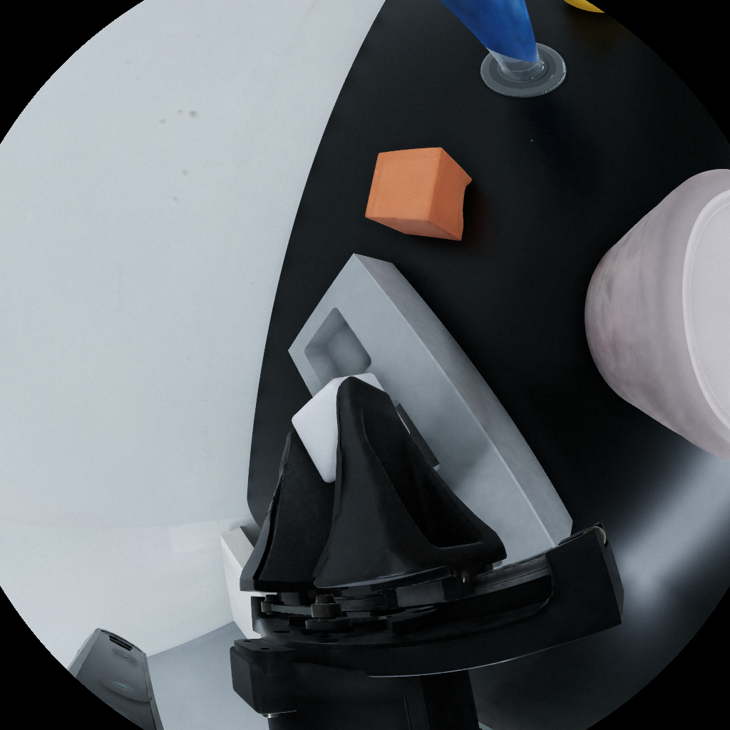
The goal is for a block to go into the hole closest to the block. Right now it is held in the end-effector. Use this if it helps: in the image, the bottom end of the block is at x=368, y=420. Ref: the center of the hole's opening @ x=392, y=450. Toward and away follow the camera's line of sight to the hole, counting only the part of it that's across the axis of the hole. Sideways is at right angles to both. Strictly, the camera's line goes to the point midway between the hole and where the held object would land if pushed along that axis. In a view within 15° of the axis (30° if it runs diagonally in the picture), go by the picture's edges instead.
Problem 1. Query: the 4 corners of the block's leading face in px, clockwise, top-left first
x=330, y=408, x=374, y=371, x=413, y=434, x=363, y=464

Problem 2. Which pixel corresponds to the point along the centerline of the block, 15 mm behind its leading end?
x=347, y=428

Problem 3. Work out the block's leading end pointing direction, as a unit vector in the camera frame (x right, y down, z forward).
[0.58, -0.06, 0.81]

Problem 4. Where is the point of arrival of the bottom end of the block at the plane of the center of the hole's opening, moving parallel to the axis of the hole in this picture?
x=378, y=416

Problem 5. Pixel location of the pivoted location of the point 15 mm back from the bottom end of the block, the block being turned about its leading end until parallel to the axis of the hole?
x=345, y=429

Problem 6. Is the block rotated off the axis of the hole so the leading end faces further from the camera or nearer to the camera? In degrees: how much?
6° further

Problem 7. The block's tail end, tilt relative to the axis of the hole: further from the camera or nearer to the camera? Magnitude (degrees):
6° nearer

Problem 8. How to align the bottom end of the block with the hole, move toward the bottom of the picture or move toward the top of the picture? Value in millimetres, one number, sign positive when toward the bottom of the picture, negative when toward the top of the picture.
17.2

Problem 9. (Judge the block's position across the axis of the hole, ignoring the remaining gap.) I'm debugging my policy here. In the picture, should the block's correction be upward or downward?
Downward

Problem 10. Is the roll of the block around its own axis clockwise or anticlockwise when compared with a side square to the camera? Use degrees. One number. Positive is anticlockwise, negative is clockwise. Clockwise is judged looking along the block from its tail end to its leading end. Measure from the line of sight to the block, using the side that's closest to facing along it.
12
